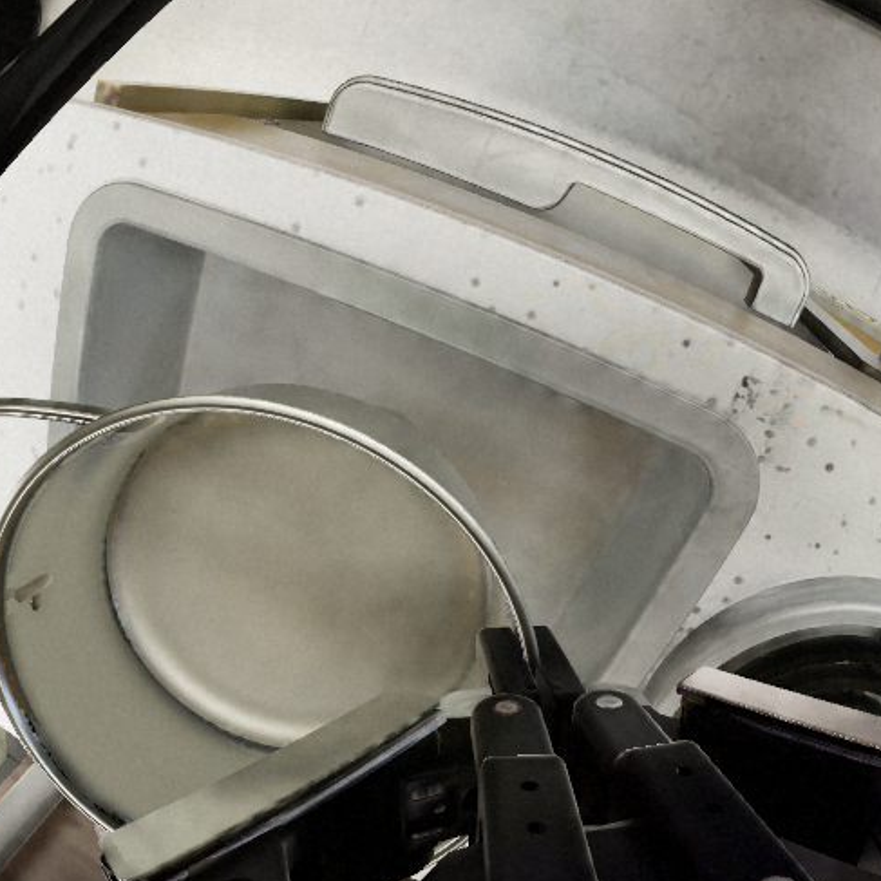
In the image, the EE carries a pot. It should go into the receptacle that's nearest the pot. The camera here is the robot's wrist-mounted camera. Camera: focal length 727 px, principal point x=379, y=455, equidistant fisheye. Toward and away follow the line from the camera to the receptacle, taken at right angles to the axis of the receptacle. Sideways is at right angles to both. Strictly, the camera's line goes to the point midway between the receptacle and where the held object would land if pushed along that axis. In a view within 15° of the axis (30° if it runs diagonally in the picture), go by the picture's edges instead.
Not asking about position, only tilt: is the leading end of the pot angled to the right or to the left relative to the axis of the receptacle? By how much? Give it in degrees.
Left, 5°
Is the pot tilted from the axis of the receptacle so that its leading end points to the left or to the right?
Left
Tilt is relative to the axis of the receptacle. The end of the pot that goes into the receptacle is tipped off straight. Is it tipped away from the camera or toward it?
away
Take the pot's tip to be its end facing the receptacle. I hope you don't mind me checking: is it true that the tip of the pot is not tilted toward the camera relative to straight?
Yes
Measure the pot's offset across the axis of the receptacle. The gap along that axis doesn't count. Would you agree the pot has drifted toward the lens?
Yes
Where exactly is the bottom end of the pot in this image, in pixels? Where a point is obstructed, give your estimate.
x=293, y=581
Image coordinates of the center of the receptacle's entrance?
x=322, y=524
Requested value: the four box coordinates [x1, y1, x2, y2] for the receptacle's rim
[64, 212, 728, 782]
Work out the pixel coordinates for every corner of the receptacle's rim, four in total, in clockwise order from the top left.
x=99, y=212, x=728, y=470, x=522, y=782, x=64, y=552
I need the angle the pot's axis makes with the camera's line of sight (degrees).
27°
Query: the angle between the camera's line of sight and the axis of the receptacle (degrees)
37°
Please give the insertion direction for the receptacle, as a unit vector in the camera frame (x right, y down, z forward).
[0.32, -0.39, 0.86]
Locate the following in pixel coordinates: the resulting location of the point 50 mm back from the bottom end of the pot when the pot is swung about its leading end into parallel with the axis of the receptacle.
x=207, y=690
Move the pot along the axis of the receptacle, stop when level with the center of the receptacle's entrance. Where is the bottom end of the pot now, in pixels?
x=352, y=506
